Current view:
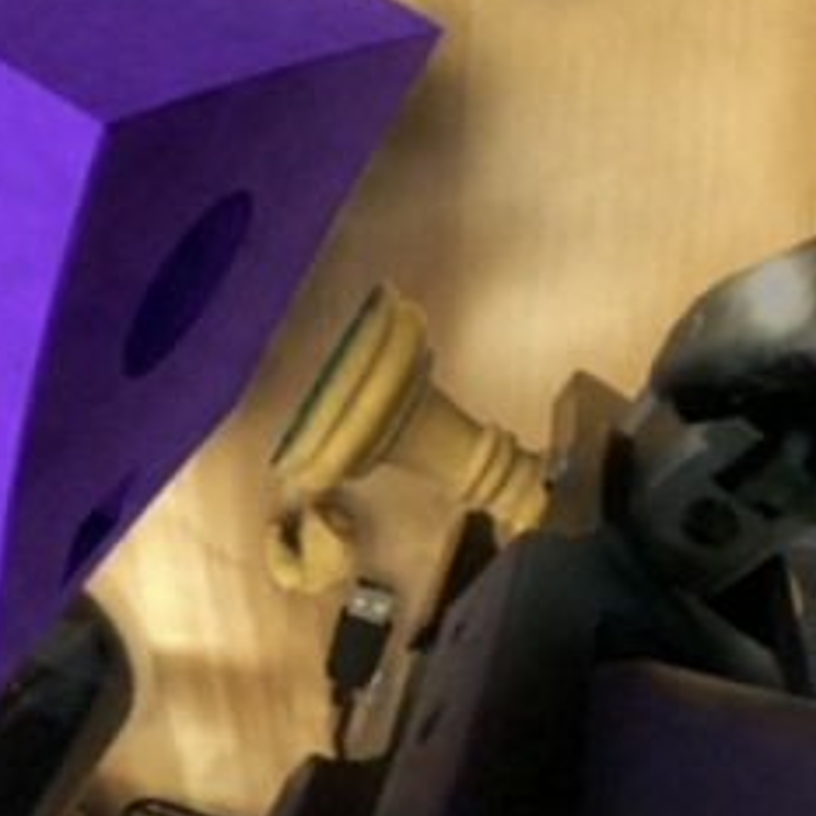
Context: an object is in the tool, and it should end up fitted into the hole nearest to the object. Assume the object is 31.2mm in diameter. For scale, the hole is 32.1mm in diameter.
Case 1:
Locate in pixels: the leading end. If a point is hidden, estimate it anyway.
[323, 373]
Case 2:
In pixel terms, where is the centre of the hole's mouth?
[189, 285]
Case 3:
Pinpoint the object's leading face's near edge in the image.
[325, 374]
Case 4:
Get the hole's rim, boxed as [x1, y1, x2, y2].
[121, 188, 253, 379]
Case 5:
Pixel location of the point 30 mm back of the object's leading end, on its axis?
[500, 478]
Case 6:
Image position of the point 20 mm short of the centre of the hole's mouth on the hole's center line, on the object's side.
[304, 361]
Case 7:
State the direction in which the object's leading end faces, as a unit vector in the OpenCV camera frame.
[-0.85, -0.50, -0.17]
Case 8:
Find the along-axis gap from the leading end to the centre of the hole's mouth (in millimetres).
23 mm
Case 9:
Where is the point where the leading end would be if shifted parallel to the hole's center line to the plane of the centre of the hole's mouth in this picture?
[189, 285]
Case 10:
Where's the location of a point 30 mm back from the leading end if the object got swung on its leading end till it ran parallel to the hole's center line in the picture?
[499, 489]
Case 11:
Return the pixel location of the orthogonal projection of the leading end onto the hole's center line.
[322, 373]
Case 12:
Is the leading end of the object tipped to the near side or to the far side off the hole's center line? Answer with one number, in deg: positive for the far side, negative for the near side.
-5
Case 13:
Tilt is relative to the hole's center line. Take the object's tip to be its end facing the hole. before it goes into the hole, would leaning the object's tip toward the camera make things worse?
yes
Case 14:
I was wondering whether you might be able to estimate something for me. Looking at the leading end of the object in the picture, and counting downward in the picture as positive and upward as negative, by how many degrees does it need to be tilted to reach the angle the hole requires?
-3°
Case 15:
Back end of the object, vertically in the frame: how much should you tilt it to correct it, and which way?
3°, down
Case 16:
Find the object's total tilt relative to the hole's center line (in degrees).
5°
